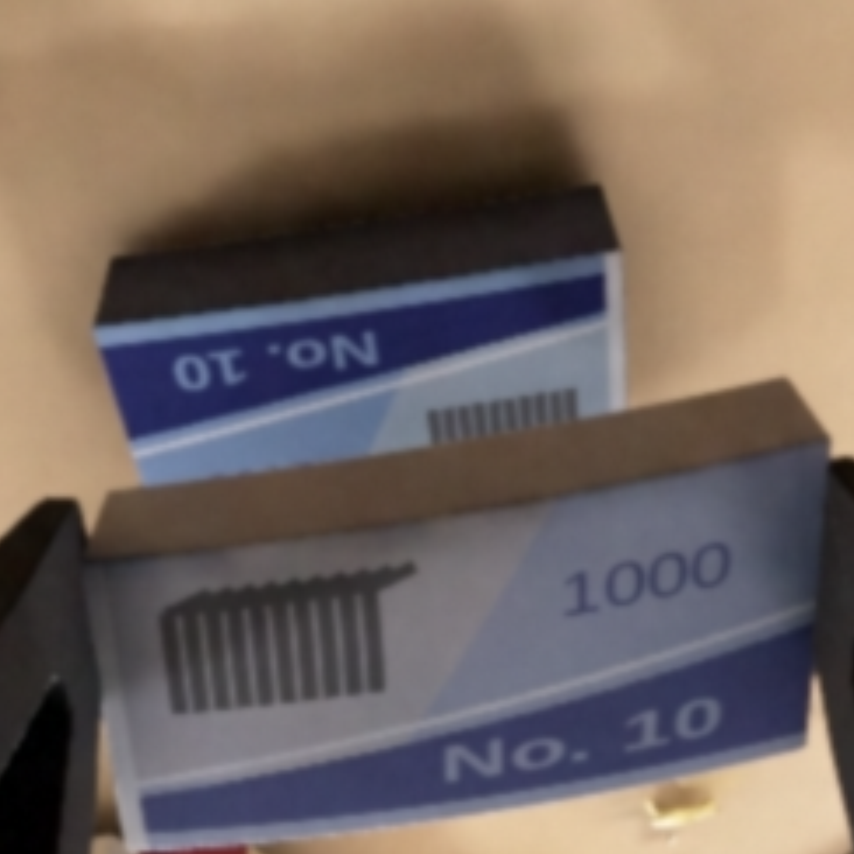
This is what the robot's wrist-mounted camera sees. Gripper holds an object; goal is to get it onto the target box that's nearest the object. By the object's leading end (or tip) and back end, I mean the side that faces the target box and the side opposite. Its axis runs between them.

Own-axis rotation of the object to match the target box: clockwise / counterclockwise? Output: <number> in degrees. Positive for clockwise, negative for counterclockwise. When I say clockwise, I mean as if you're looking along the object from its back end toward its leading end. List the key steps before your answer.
Across its leading end, its midline runs from (107, 638) to (794, 528)
Matched to the target box, that would run from (106, 636) to (794, 529)
So it's rolled about 0°
=> 0
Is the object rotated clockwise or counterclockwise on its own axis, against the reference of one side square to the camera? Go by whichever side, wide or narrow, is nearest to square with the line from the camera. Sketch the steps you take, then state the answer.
Across its leading end, its midline runs from (107, 638) to (794, 528)
Square to the camera, that would run from (100, 613) to (794, 553)
So it's rolled about 5° counterclockwise
=> Counterclockwise
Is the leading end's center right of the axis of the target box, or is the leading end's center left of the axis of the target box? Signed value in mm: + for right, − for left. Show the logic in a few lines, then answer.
Leading end at (448, 596), target box at (376, 422)
Gap along the axis ≈ 24.7 mm
Pushed straight on, it lands at (432, 420)
Its miss has a component of 56.4 px right
Scale that way ≈ 9.62 px/mm
Offset = 56.4 / 9.62 = 5.9 mm
=> +5.9
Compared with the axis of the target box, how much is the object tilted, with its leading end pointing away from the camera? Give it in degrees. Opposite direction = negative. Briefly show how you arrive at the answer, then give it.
If it were straight, the object would be seen about 49° from end-on
It's seen about 33° from end-on
Its back end leans 49 - 33 = 16° toward the camera, so its leading end points away from the camera
=> +16
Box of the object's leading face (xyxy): [107, 373, 785, 767]
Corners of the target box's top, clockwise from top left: (78, 325), (622, 246), (643, 495), (167, 560)
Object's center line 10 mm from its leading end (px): (454, 659)
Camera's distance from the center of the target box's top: 14.3 cm
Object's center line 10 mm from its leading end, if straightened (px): (457, 681)
